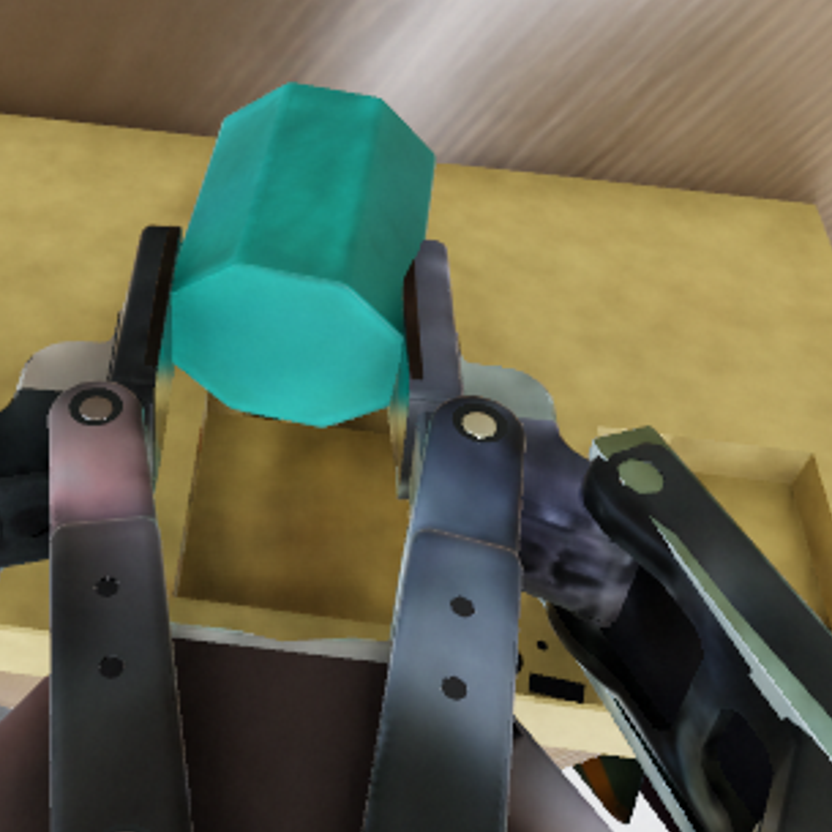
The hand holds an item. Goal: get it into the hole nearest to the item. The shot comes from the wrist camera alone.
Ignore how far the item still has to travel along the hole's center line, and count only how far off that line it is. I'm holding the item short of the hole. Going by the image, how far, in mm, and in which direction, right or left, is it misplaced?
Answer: 5 mm, left
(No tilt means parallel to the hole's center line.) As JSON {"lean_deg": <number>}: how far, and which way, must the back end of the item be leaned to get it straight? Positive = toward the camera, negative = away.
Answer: {"lean_deg": -3}
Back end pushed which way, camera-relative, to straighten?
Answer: Away from the camera.
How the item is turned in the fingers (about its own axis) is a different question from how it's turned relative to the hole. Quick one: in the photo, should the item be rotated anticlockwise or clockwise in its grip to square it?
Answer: It should be rotated anticlockwise in its grip.
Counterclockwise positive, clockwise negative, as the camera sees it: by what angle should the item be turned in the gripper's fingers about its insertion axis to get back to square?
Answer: 8°
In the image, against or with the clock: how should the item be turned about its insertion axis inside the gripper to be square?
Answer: against the clock
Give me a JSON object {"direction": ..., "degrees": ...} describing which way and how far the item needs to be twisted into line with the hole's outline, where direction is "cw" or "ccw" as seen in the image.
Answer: {"direction": "ccw", "degrees": 5}
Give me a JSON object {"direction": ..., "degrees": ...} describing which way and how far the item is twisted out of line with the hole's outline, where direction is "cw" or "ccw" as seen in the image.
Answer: {"direction": "cw", "degrees": 5}
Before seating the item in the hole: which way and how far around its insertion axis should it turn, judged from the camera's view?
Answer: counterclockwise 5°
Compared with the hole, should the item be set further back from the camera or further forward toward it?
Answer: Further forward
